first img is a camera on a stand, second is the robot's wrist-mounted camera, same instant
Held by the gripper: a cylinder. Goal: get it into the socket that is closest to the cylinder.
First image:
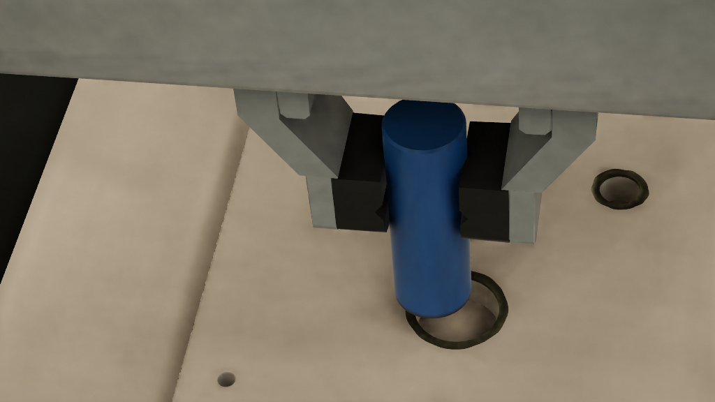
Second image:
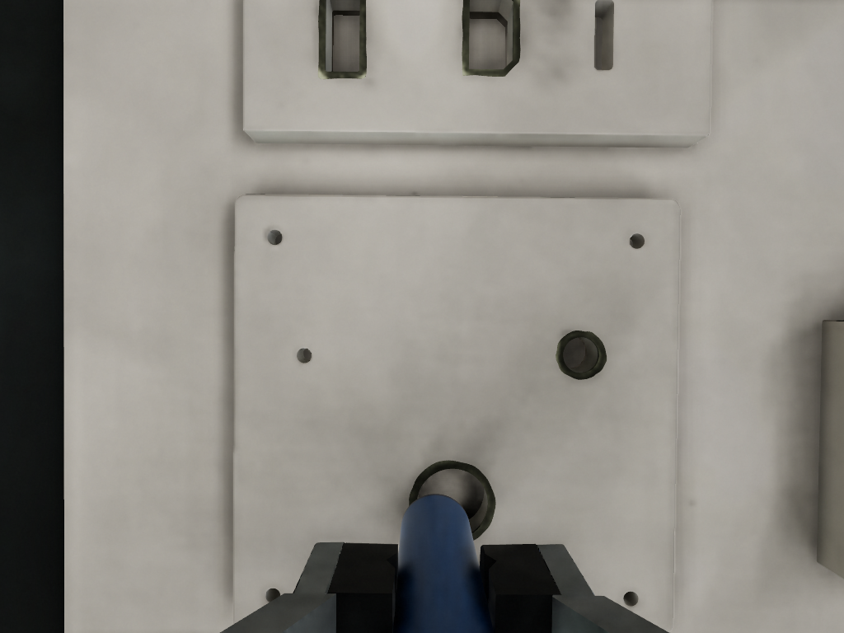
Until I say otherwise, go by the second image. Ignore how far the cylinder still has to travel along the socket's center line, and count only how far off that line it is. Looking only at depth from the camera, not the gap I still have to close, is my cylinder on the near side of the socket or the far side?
It's on the far side.
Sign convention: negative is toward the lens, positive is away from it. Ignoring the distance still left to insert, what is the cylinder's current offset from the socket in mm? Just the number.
1.5
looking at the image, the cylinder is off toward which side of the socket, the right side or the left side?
the left side
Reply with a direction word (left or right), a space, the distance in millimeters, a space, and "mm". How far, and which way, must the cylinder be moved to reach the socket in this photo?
right 4.7 mm
